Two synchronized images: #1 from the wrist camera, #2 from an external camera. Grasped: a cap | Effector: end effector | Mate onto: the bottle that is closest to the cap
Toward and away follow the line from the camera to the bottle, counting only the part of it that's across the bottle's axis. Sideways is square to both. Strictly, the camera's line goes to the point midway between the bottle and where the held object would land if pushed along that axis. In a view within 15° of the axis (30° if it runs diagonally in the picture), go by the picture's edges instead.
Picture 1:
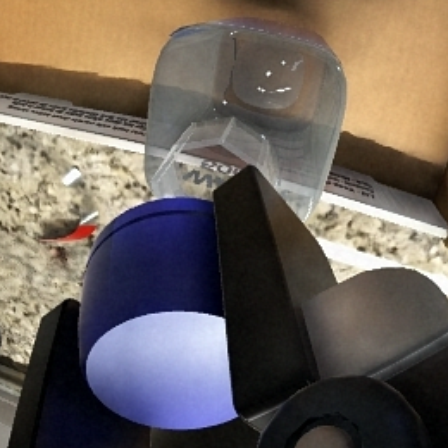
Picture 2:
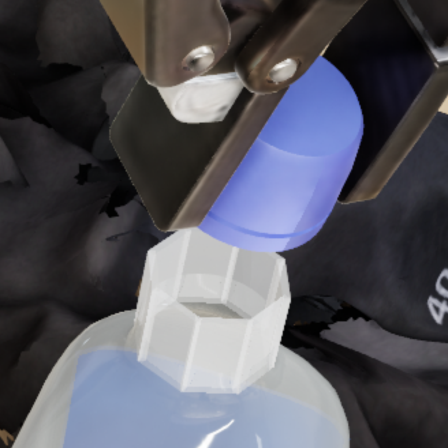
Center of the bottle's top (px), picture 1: (210, 196)
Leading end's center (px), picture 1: (180, 277)
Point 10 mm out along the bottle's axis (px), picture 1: (200, 217)
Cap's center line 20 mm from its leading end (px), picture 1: (179, 371)
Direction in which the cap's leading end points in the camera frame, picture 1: [-0.01, -0.57, 0.82]
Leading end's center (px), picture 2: (239, 180)
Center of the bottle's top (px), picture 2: (219, 275)
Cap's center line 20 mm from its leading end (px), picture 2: (286, 102)
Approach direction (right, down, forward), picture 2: [-0.19, 0.74, 0.65]
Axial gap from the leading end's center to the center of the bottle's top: 25.1 mm
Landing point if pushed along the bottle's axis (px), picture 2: (215, 288)
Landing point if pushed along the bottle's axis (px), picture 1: (208, 211)
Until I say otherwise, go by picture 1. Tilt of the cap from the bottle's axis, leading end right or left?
Left
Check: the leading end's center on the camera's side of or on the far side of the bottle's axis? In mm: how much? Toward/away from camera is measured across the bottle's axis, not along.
Far side, 3.5 mm
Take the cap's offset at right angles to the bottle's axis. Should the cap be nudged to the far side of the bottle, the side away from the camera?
No
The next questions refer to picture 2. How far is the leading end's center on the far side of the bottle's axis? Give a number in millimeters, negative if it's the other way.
-3.7
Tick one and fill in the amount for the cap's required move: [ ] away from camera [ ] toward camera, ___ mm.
Away from camera, 3.7 mm
